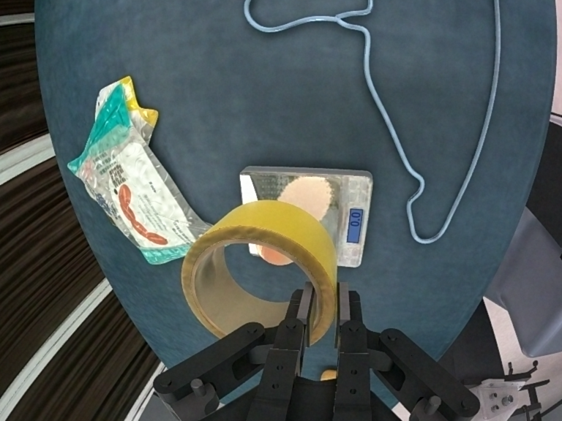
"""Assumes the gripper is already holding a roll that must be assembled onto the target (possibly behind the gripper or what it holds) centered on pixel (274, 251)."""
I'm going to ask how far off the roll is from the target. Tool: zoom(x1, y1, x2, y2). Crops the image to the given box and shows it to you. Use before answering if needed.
zoom(170, 170, 350, 350)
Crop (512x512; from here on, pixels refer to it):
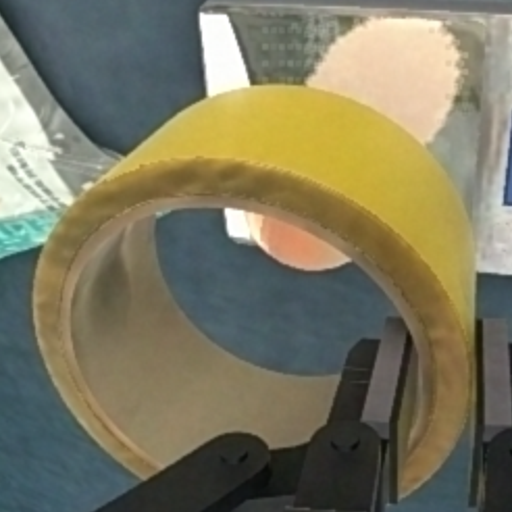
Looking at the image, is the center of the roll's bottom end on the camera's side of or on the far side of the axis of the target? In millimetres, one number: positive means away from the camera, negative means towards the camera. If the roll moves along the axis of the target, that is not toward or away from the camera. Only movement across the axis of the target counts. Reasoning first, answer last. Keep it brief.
Leading end at (290, 260), target at (297, 231)
Gap along the axis ≈ 15.0 mm
Pushed straight on, it lands at (305, 227)
Its miss has a component of 6.3 px towards the camera
Scale that way ≈ 2.5 px/mm
Offset = 6.3 / 2.5 = 2.5 mm
Answer: -2.5
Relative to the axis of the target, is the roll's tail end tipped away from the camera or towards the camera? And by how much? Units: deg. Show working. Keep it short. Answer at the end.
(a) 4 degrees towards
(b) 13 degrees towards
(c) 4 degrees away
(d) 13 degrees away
Leading end at (290, 260)
50 mm back along its center line: (238, 368)
If it were straight, that would be at (226, 397)
The difference has a component of 27.0 px towards the camera
At about 2.45 px/mm, that's 27.0 / 2.45 = 11.0 mm
Its tail end leans asin(11.0 / 50) = 13° that way, so its leading end points away from the camera
Answer: b
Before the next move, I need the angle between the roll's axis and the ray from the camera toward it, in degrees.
32
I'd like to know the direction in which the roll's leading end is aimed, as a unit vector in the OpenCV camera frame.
[0.20, -0.31, 0.93]
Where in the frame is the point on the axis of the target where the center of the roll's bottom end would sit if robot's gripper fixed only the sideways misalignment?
(281, 263)
